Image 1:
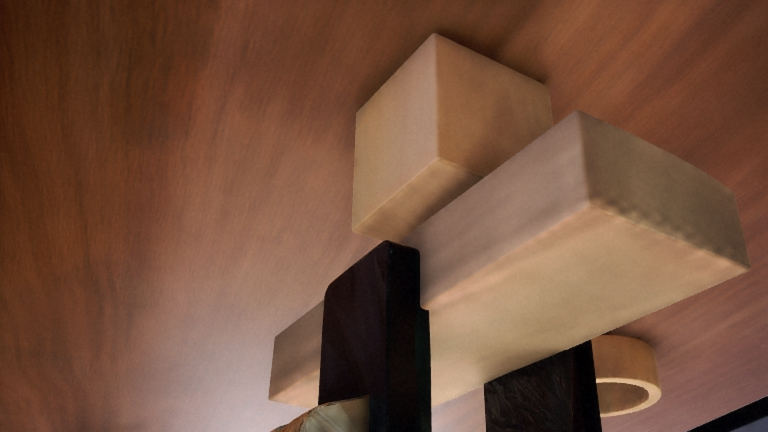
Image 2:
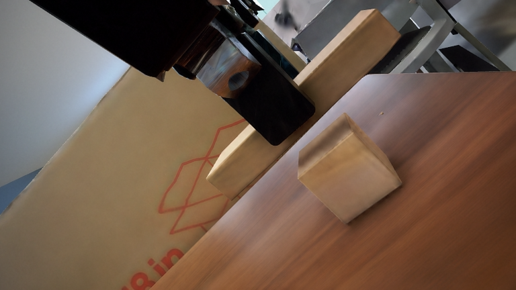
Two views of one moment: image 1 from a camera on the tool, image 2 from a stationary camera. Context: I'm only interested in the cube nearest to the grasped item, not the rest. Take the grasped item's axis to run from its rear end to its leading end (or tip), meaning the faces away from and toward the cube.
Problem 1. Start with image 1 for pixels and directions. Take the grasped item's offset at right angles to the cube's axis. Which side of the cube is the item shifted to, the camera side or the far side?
The camera side, 2.5 mm.
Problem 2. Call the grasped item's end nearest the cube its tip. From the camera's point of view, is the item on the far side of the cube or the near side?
The near side
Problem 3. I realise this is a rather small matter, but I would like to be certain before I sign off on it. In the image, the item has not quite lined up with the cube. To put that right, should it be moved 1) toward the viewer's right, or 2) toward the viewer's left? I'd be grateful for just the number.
2
